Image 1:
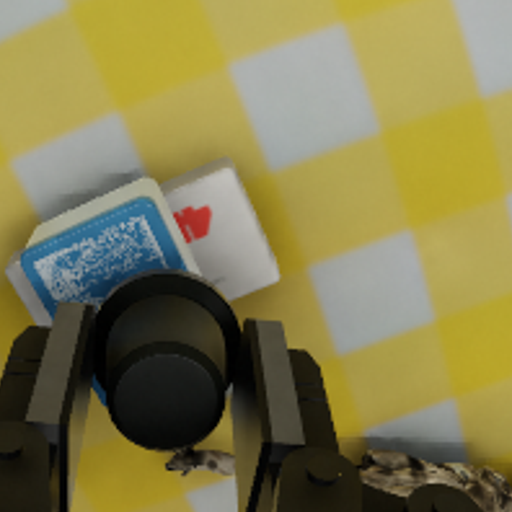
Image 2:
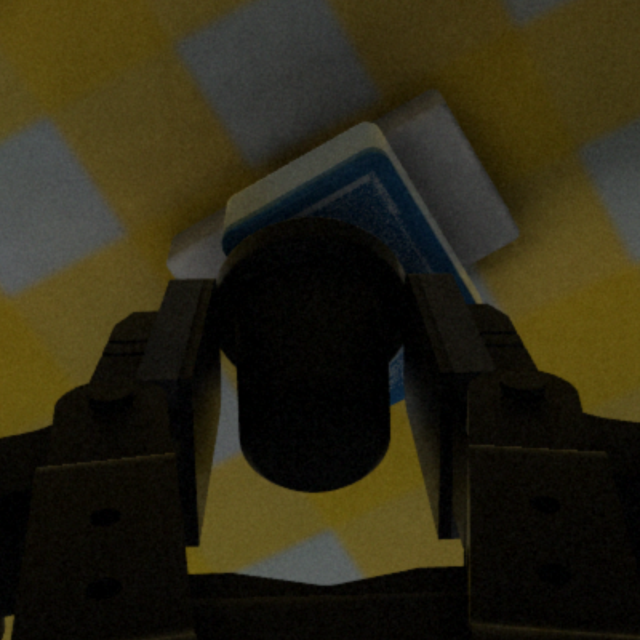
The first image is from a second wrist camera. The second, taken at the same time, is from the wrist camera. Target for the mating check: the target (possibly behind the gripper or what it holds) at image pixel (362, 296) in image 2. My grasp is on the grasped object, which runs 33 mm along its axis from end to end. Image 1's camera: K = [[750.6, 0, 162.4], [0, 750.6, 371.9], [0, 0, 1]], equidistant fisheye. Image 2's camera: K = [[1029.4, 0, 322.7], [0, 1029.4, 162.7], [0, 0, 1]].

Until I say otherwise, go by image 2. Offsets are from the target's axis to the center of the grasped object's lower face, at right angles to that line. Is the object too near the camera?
Yes
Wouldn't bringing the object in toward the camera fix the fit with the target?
No
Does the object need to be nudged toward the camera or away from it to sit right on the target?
Away from it
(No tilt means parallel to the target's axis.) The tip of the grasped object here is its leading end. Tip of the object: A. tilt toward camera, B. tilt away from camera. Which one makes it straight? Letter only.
B
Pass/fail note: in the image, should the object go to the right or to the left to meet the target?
To the right
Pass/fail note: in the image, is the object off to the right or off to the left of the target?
Off to the left
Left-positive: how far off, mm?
8 mm
